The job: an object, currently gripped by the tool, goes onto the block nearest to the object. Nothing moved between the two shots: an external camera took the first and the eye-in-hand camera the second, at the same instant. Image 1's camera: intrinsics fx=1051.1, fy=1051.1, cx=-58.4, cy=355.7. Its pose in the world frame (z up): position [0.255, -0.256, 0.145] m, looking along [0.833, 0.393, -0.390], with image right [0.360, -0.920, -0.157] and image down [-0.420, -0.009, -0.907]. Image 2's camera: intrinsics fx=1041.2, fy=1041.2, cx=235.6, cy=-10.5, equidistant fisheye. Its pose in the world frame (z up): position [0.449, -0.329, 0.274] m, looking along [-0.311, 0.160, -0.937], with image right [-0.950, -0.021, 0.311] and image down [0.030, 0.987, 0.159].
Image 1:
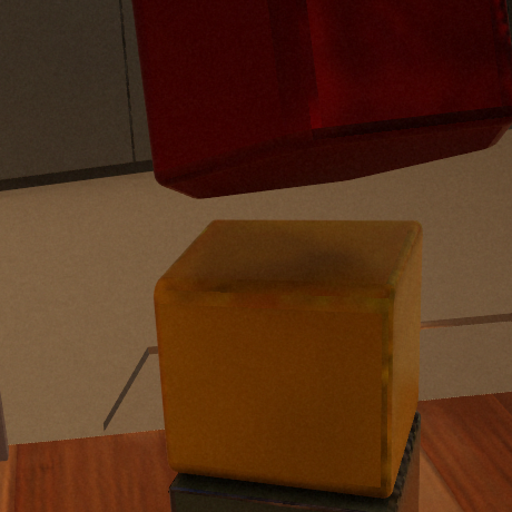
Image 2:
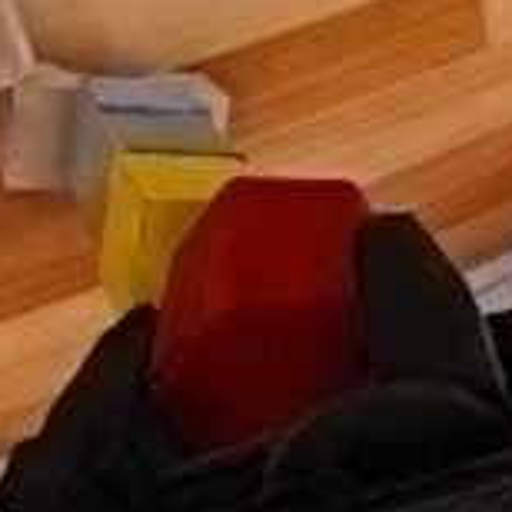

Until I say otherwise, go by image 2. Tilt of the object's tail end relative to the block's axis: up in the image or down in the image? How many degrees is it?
Down, 7 deg
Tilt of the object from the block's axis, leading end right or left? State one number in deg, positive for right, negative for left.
21
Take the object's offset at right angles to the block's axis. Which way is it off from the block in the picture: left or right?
Right
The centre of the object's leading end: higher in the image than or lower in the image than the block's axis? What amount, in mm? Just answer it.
Higher, 5.6 mm
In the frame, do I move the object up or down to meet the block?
down
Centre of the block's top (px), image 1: [290, 248]
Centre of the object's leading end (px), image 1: [330, 167]
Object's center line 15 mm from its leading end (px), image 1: [314, 39]
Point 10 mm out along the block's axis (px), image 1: [287, 175]
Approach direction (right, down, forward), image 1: [0.16, 0.91, 0.39]
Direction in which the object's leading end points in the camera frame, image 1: [0.13, 0.99, 0.01]
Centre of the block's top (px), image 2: [204, 270]
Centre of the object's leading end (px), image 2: [288, 265]
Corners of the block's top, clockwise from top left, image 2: [144, 196], [283, 202], [259, 336], [125, 336]
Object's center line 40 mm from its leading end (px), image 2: [285, 400]
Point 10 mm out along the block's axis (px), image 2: [219, 291]
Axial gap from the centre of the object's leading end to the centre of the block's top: 14.0 mm
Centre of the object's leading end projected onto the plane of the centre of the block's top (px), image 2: [262, 237]
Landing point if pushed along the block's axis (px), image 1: [332, 279]
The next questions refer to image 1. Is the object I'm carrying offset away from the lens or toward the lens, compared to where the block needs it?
It's offset toward the lens.
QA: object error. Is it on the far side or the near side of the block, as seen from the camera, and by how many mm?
Near side, 12.2 mm
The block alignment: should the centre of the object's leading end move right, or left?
Left
